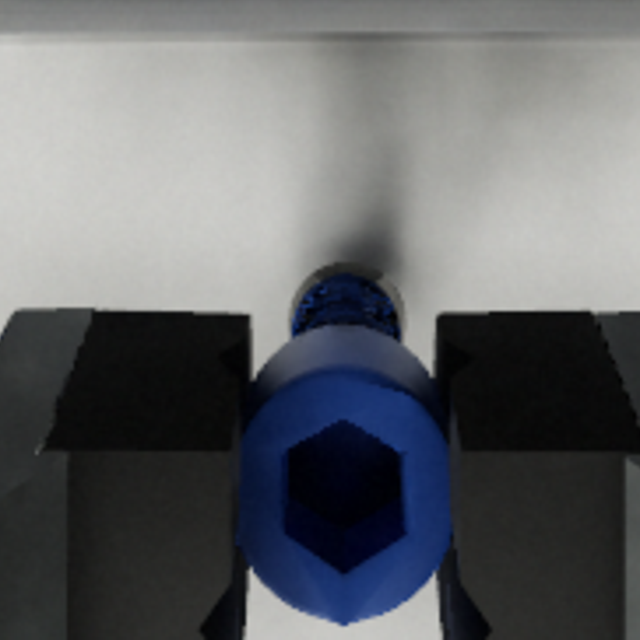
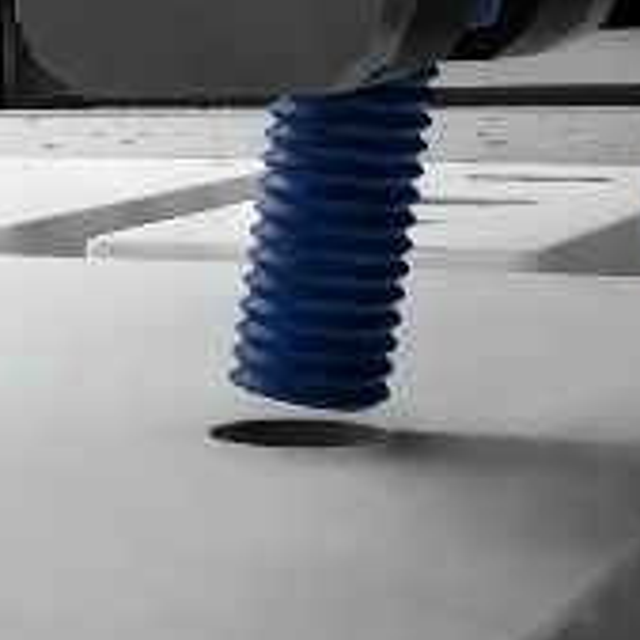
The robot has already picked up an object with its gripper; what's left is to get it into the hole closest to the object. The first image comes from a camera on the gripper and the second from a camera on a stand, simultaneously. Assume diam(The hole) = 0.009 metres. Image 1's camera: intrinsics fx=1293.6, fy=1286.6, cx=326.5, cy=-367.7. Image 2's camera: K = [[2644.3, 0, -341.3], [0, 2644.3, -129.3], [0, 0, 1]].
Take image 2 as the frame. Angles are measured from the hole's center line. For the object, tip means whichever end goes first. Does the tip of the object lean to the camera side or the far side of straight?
It leans to the far side, by 4°.
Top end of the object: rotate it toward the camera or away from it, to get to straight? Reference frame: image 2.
Away
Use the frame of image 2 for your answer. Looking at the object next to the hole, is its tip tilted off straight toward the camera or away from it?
Its tip is tilted off away from the camera.
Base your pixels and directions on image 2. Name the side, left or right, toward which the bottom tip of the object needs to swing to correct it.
right
